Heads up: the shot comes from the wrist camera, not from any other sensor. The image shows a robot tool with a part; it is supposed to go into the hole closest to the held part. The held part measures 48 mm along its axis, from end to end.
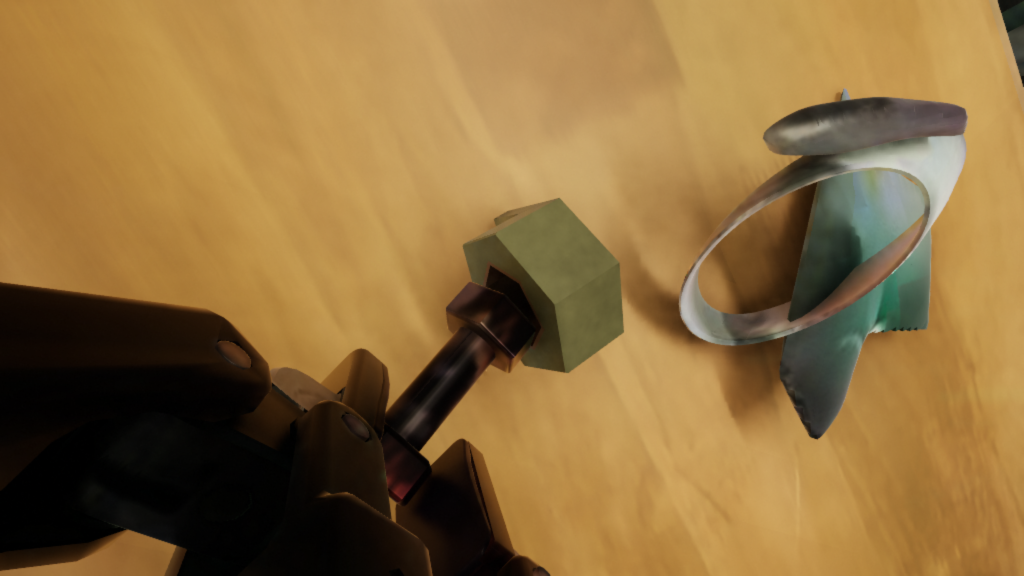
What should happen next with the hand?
Swing the part's rear end 17° toward the top of the picture, pivoting on its leading end. Shift the part 3.7 mm to the far side. Then push it straight in.

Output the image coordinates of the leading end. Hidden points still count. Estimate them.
[503, 311]

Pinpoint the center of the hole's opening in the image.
[511, 306]

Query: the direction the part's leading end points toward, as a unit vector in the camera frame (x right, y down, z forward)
[0.60, -0.70, 0.40]

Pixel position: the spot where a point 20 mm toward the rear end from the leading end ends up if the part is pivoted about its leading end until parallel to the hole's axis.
[435, 354]

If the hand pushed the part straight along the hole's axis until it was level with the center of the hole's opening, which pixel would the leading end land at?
[516, 303]

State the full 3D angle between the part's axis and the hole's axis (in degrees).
17
